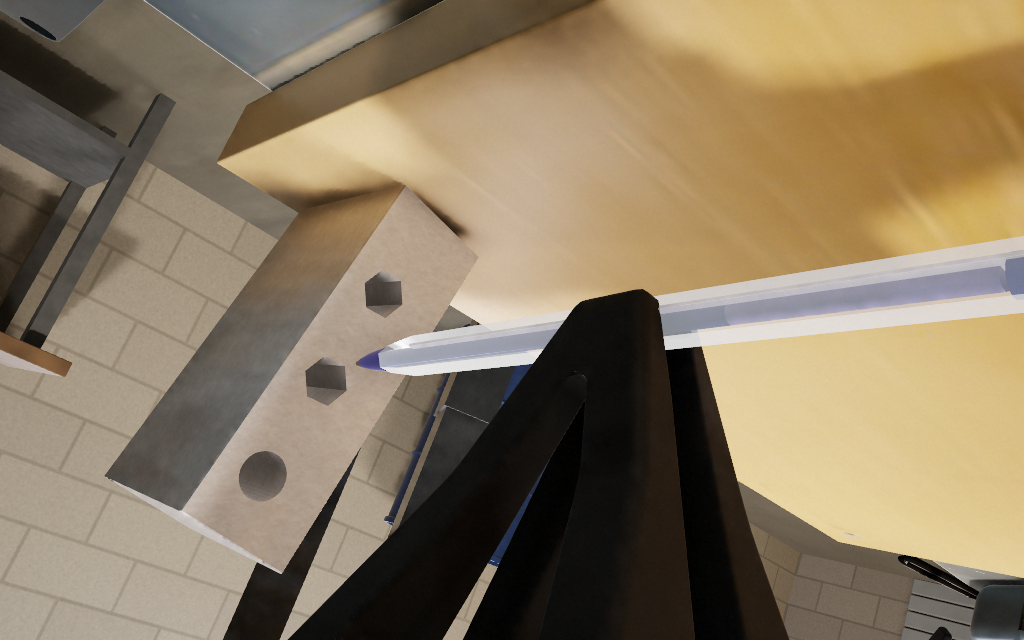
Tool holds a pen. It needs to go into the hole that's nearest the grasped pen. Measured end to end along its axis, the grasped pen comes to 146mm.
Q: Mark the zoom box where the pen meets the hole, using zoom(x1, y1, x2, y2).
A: zoom(230, 260, 420, 450)
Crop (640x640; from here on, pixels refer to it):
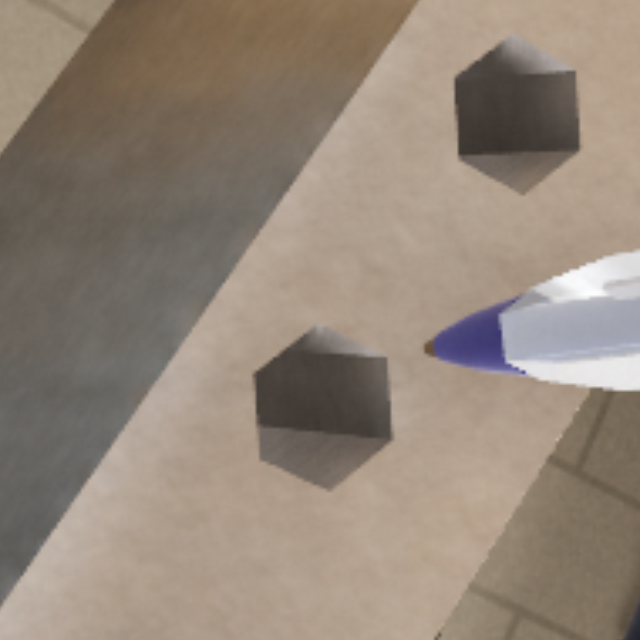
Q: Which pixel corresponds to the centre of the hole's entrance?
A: (324, 407)
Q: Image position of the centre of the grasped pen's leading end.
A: (428, 348)
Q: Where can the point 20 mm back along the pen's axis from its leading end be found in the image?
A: (598, 326)
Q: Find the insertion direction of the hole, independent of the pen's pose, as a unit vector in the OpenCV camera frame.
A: [-0.62, 0.01, 0.78]
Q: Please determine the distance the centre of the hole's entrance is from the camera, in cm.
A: 21.3 cm
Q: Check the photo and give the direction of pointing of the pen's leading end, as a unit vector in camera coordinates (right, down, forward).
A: [-0.65, 0.10, 0.75]
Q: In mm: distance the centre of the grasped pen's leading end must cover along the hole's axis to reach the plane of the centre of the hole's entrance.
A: 10.6 mm
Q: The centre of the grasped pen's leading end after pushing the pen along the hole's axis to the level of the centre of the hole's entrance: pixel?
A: (353, 344)
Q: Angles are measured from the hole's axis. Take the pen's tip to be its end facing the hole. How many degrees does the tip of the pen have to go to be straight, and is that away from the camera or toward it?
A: 2°, away from the camera
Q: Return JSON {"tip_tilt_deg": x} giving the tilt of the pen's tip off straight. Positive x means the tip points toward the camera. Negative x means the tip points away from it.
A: {"tip_tilt_deg": 2}
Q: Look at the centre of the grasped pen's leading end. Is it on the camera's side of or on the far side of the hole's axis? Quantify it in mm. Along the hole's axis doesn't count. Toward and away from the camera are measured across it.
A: Far side, 1.8 mm
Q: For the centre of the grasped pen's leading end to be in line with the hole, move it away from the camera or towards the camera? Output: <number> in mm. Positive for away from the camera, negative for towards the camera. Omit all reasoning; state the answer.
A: -1.8
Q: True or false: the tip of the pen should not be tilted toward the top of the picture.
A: False
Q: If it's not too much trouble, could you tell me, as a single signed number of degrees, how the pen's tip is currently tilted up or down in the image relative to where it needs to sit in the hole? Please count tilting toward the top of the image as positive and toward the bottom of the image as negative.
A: -6°
